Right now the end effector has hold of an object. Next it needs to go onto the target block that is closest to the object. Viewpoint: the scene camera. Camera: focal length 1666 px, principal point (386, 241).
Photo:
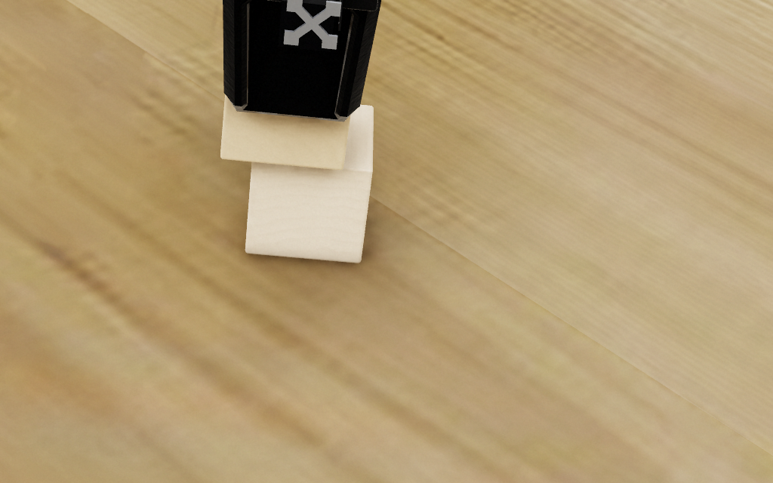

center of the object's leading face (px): (283, 131)
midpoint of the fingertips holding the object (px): (298, 64)
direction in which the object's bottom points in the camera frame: [-0.13, 0.78, 0.61]
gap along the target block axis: 3 mm
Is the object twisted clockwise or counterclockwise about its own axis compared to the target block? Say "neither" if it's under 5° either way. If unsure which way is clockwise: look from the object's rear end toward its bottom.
neither
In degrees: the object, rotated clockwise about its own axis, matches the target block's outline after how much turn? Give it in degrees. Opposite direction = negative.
1
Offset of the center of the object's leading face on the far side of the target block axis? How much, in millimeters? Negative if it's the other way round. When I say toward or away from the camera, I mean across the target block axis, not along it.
-6
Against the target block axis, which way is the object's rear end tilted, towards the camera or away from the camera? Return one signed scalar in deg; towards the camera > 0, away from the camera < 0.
1
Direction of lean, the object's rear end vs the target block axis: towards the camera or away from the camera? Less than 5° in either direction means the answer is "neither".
neither
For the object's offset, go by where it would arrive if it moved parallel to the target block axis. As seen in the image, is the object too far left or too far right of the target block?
Too far left
